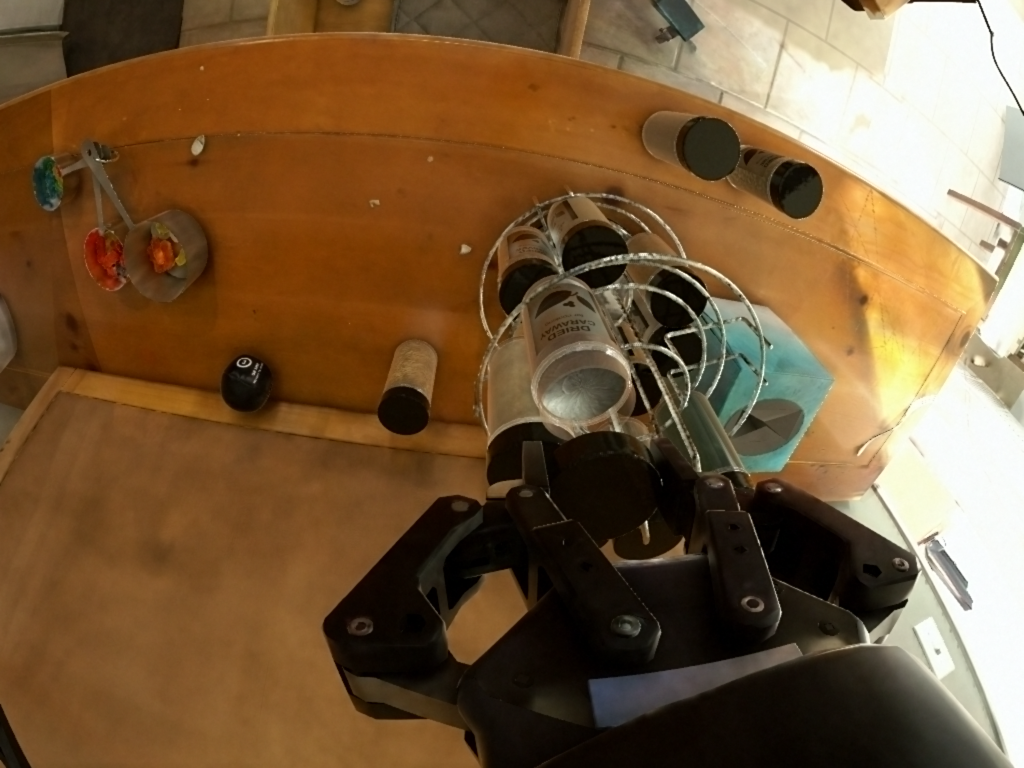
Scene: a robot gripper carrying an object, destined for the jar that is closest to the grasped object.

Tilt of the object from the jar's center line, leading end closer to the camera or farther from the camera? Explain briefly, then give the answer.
If it were straight, the object would be seen about 50° from end-on
It's seen about 43° from end-on
Its rear end leans 50 - 43 = 7° closer to the camera, so its leading end points farther from the camera
Final answer: Farther

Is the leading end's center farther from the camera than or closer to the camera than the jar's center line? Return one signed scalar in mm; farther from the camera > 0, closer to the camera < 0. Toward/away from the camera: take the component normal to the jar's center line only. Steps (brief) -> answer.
Leading end at (597, 478), jar at (588, 406)
Gap along the axis ≈ 28.8 mm
Pushed straight on, it lands at (585, 427)
Its miss has a component of 19.1 px farther from the camera
Scale that way ≈ 1.79 px/mm
Offset = 19.1 / 1.79 = 10.7 mm
Final answer: 10.7

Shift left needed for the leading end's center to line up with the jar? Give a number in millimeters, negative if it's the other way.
-3.6
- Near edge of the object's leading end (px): (585, 433)
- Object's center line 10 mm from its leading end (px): (602, 496)
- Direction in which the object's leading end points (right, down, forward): [-0.01, -0.48, 0.88]
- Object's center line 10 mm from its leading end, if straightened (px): (602, 499)
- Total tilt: 8 degrees
